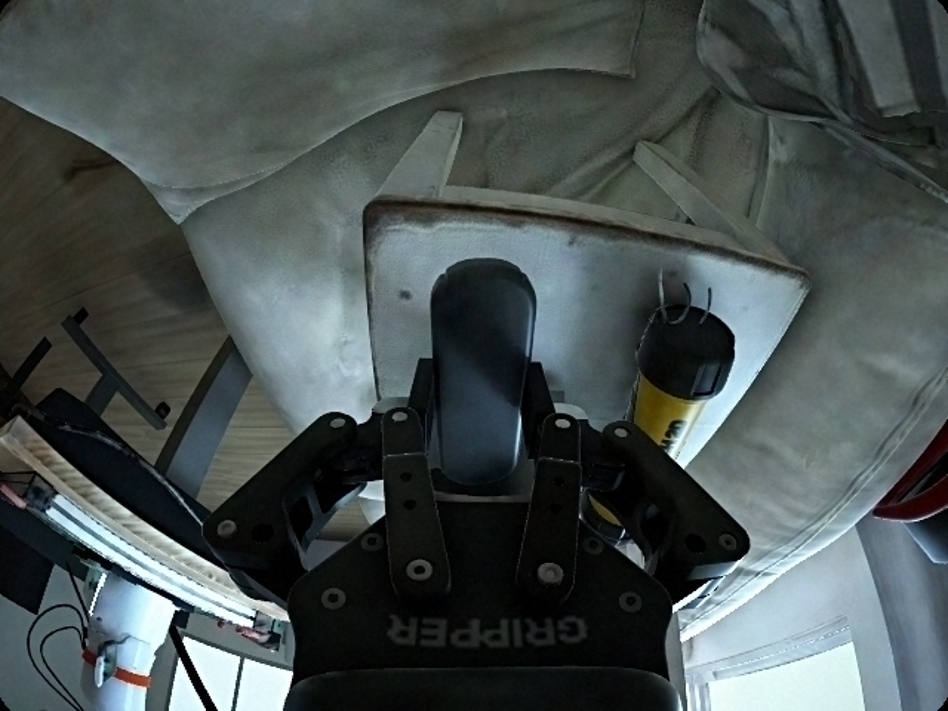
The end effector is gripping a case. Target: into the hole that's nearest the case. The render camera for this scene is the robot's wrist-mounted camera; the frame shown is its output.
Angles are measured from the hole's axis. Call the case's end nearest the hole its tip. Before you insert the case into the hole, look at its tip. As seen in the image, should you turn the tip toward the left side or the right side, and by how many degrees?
The right side, 6.6 degrees

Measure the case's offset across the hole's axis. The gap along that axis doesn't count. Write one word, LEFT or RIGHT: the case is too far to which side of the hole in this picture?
RIGHT

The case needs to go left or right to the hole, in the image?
Left

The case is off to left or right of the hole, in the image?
Right

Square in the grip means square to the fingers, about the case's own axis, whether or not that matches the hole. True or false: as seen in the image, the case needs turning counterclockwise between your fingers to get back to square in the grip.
False

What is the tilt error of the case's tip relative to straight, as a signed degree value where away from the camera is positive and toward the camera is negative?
-7.3°

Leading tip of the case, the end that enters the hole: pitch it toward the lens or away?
Away

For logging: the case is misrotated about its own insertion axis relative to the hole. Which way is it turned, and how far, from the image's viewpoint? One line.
counterclockwise 14.2 degrees

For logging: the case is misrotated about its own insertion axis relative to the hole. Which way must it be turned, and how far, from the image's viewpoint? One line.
clockwise 14.2 degrees

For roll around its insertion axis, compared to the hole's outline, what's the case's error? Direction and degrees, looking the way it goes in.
Counterclockwise 14.2°
